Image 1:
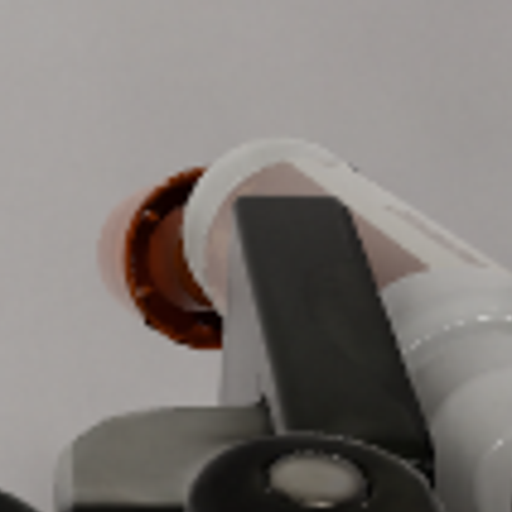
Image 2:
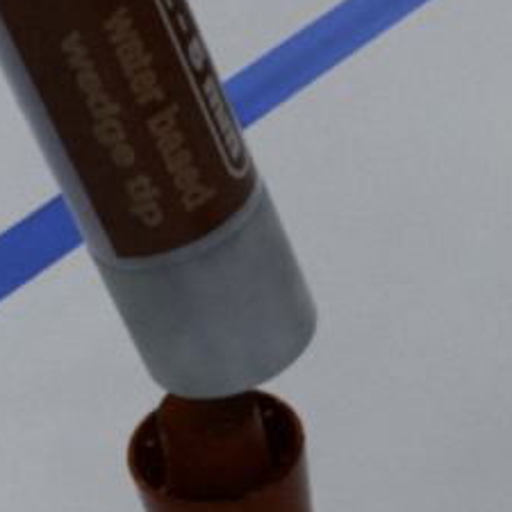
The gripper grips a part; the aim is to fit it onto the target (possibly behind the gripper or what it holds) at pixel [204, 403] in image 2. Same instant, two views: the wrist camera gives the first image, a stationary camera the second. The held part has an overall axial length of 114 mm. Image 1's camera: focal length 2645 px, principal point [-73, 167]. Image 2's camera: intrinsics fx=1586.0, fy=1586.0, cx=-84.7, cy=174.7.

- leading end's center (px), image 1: [276, 230]
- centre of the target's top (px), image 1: [227, 259]
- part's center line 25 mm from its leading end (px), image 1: [317, 270]
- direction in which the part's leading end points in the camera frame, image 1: [0.00, -0.11, 0.99]
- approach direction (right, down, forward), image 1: [-0.12, 0.01, 0.99]
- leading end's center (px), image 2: [231, 337]
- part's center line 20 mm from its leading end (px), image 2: [157, 176]
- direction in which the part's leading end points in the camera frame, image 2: [0.43, 0.79, 0.44]
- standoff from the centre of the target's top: 7.7 mm
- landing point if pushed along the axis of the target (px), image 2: [244, 398]
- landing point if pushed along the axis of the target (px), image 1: [256, 229]
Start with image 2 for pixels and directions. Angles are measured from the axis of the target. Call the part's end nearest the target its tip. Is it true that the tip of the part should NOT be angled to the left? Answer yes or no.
no
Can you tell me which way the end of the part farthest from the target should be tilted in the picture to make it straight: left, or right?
Right
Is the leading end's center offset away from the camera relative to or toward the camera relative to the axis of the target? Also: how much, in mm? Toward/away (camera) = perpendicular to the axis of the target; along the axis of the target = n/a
0.4 mm toward
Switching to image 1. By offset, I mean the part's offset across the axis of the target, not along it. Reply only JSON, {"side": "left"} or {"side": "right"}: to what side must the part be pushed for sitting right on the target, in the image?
{"side": "left"}
